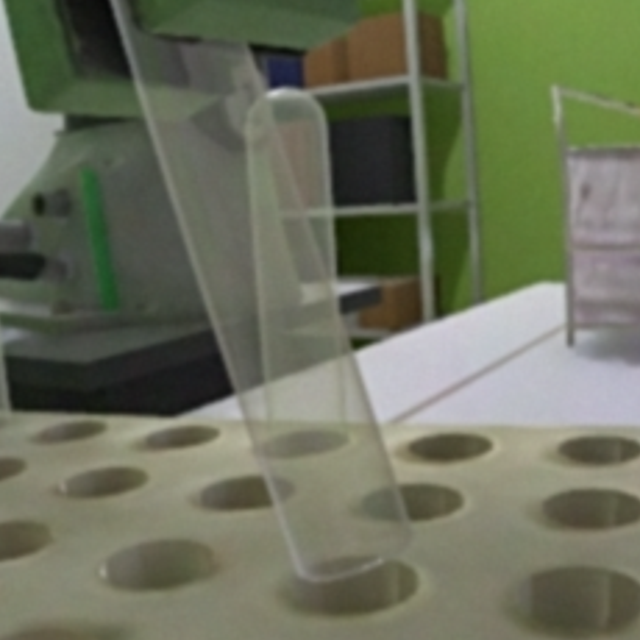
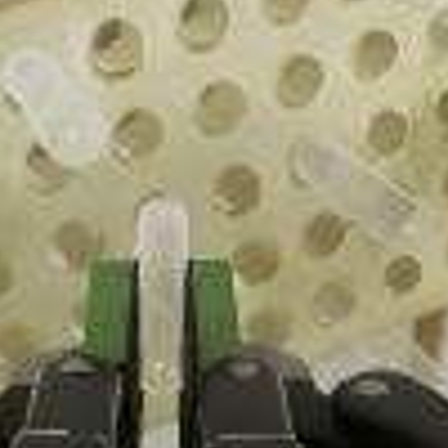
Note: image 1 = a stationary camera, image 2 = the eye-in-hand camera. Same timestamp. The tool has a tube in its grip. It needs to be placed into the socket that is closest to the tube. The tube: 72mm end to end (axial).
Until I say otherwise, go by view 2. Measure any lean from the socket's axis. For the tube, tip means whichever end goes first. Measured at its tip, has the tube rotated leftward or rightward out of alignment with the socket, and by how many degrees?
Rightward, 18°
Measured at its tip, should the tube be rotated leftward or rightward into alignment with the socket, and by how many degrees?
Leftward, 18°
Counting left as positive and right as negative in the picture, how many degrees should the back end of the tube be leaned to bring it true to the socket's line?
-18°
